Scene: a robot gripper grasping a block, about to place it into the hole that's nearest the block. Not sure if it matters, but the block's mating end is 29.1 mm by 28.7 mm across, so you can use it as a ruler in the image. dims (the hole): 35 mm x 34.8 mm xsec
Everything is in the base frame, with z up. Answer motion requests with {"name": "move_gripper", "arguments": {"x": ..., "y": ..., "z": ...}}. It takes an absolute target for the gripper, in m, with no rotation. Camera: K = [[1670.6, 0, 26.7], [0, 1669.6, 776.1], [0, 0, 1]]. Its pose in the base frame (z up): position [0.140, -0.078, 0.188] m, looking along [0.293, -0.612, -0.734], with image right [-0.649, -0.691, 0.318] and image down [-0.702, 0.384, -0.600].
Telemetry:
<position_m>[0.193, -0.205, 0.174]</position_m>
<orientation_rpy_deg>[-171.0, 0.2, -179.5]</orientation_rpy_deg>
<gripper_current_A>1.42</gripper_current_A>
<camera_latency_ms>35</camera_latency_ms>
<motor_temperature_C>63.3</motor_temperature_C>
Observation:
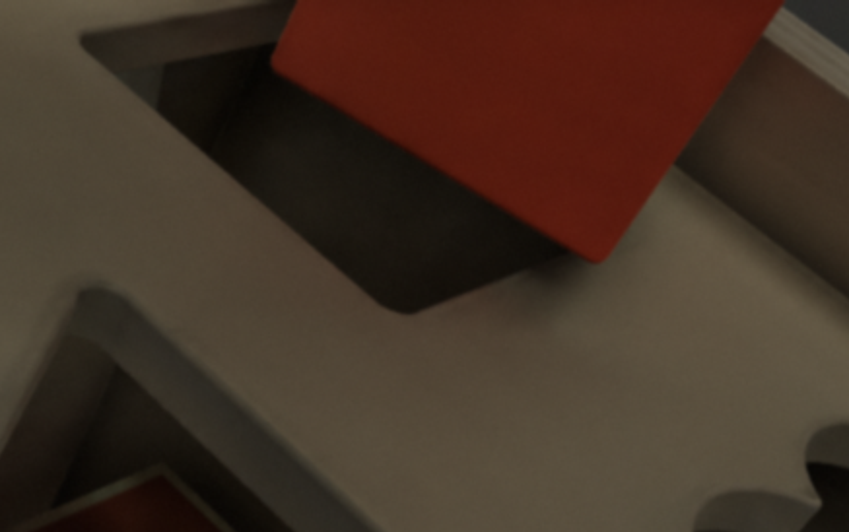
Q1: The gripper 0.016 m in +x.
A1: {"name": "move_gripper", "arguments": {"x": 0.209, "y": -0.205, "z": 0.174}}

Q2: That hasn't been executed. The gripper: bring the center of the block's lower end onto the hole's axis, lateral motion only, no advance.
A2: {"name": "move_gripper", "arguments": {"x": 0.198, "y": -0.198, "z": 0.174}}
